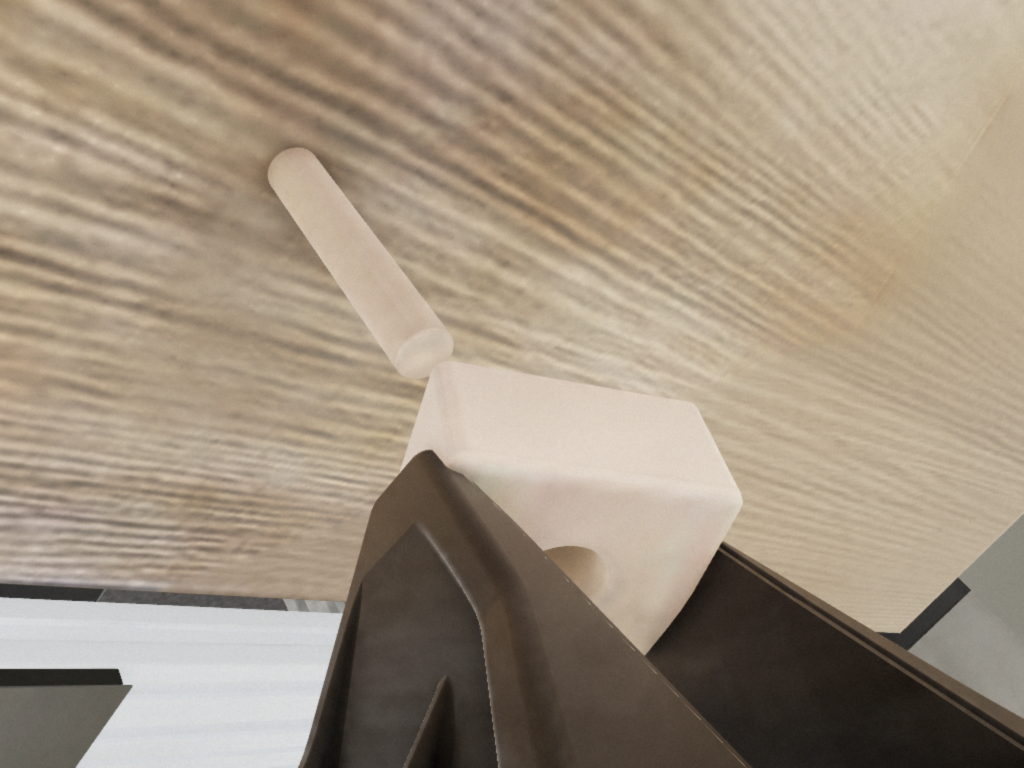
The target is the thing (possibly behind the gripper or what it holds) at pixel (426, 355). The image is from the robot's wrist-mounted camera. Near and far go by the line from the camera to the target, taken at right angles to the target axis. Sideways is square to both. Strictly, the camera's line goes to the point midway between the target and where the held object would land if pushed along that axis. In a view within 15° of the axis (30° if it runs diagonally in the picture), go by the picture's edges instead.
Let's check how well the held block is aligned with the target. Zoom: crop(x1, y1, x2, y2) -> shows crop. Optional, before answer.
crop(250, 138, 880, 768)
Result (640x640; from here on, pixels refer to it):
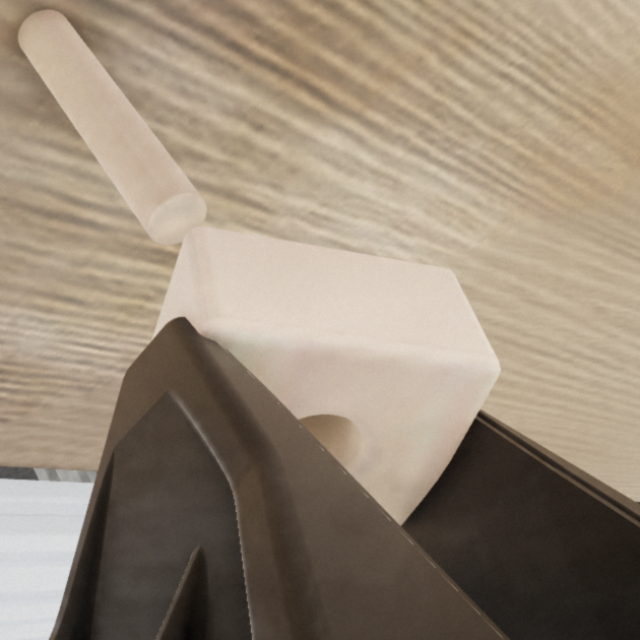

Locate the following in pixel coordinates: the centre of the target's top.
(178, 220)

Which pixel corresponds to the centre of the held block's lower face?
(285, 351)

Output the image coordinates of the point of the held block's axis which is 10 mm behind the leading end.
(302, 415)

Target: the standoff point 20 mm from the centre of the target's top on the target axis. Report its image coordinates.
(251, 322)

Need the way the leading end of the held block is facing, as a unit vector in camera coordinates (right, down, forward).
[-0.16, -0.58, 0.80]

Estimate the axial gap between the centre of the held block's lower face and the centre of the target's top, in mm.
30.5 mm

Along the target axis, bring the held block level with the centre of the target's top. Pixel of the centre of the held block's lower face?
(166, 186)

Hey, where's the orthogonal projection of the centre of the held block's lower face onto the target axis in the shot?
(294, 383)

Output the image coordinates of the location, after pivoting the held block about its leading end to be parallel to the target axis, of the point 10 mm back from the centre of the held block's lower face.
(333, 417)

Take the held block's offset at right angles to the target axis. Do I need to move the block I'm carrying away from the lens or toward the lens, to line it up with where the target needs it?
I need to move it away from the lens.

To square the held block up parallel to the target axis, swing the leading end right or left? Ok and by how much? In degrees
Left, 14°

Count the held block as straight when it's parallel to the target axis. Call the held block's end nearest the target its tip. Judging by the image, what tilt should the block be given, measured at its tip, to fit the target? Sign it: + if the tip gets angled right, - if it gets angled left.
-14°

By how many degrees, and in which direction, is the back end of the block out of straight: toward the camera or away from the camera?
17°, toward the camera

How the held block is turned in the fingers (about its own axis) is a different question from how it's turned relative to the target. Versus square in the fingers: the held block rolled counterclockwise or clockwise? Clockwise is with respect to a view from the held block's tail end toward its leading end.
Counterclockwise

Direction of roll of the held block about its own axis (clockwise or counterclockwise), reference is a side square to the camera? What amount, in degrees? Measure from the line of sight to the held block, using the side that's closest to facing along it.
Clockwise, 30°
